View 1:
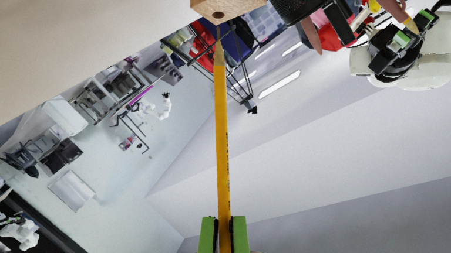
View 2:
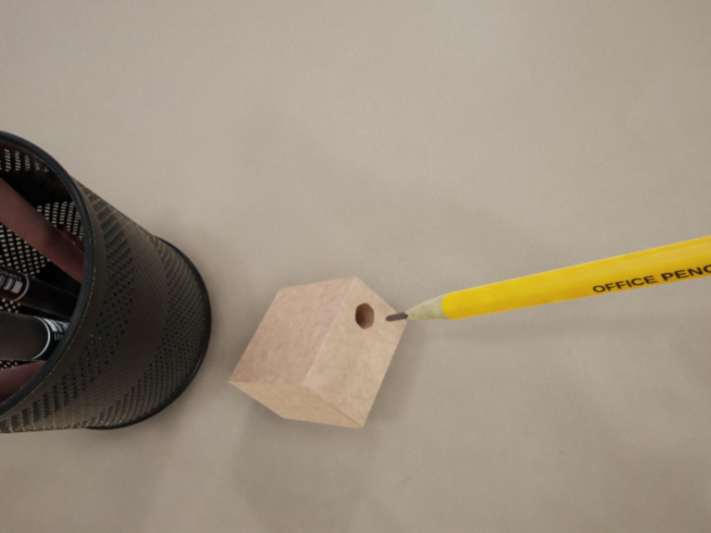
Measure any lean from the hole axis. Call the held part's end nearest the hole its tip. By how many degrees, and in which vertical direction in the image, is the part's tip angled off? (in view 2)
5° down
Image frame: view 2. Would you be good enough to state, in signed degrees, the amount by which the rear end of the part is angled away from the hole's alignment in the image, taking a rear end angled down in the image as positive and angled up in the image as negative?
-5°
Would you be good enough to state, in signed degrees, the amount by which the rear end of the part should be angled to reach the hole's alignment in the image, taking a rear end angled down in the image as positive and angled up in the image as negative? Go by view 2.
+5°
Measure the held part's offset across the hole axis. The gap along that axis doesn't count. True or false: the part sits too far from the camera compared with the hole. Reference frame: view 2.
True
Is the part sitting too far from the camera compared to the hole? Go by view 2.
Yes
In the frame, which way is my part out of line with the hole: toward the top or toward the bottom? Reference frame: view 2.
bottom
